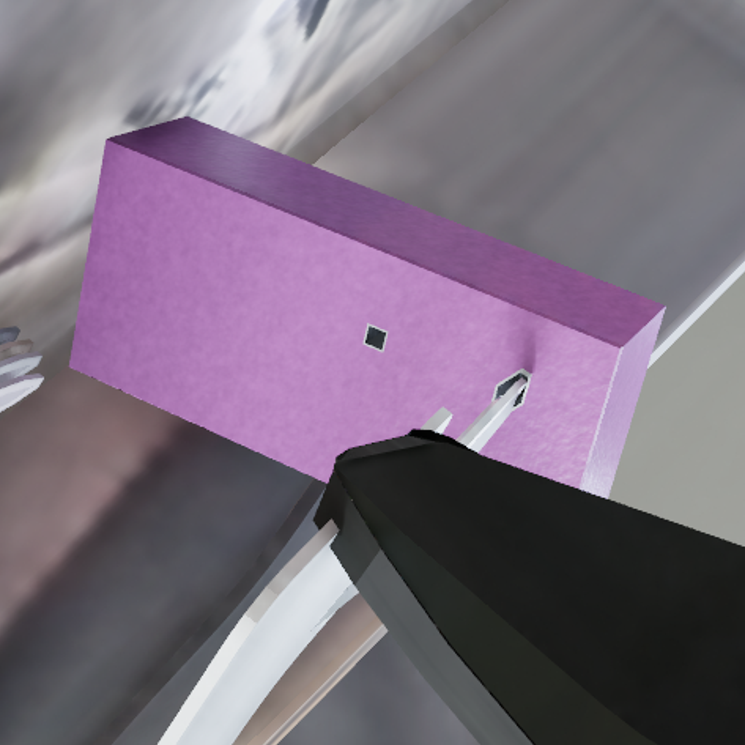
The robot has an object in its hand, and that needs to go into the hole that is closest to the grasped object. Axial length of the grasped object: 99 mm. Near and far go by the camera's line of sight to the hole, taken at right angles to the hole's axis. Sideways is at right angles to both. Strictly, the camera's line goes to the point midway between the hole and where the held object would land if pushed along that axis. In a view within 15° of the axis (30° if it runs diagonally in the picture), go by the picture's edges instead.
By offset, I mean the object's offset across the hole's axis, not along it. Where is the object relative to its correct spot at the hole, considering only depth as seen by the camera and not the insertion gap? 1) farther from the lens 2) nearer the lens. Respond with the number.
2
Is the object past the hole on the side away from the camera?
No
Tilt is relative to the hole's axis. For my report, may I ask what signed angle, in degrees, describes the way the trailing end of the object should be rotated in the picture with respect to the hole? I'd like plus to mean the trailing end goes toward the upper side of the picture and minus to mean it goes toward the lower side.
+4°
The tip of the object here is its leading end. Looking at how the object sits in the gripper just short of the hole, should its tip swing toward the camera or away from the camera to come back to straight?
Its tip should swing 3° toward the camera.
